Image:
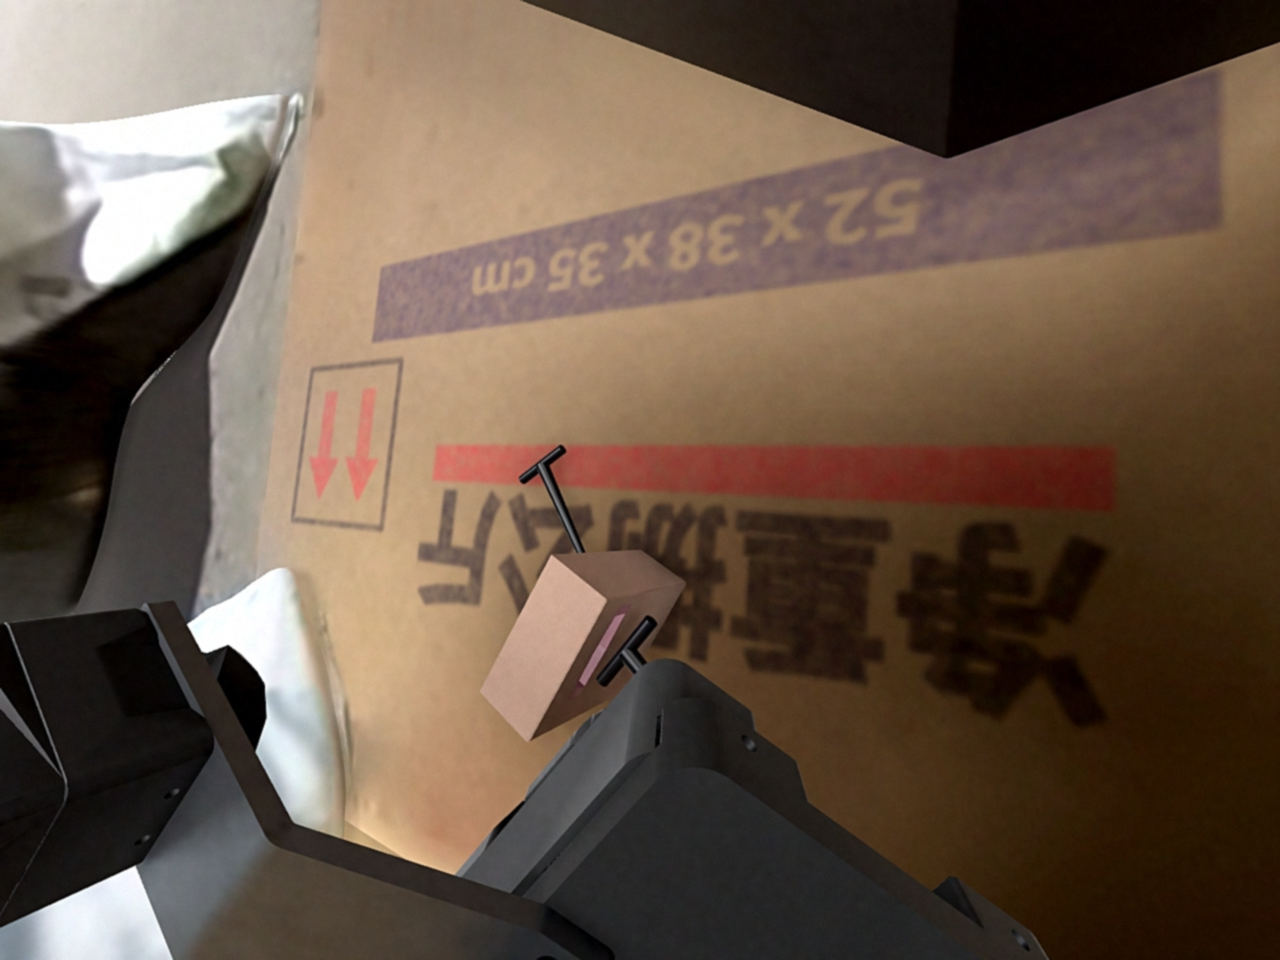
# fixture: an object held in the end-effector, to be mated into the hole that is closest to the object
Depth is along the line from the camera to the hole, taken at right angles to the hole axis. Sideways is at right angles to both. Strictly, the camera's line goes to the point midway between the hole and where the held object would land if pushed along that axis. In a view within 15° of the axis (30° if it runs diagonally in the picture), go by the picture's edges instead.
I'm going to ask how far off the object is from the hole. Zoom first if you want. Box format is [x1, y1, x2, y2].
[520, 550, 740, 770]
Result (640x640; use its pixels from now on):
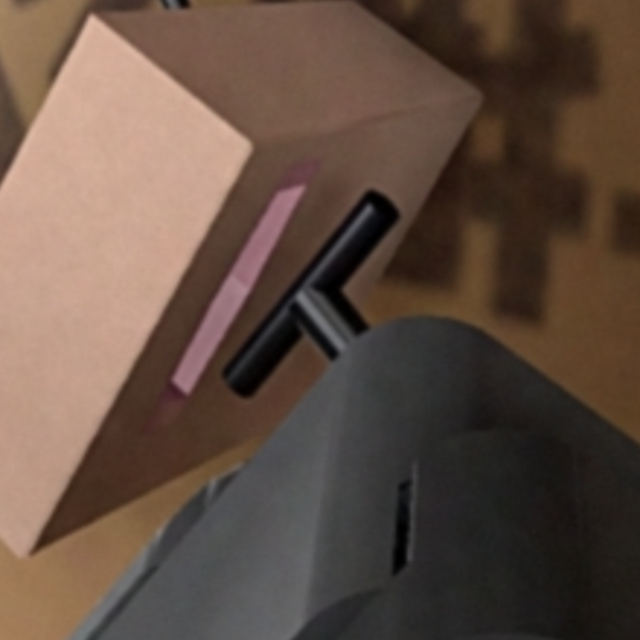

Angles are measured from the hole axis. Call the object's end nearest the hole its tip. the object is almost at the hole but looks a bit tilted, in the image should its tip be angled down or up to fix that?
its tip should be angled down.

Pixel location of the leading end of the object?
[296, 278]

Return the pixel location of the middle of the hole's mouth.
[231, 296]

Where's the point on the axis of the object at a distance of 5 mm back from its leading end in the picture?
[324, 312]

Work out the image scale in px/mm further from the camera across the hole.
2.9

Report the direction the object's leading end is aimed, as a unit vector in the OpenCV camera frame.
[-0.63, -0.61, 0.48]

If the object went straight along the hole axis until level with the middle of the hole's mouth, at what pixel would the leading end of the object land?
[258, 246]

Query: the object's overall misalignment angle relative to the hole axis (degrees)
10.3°
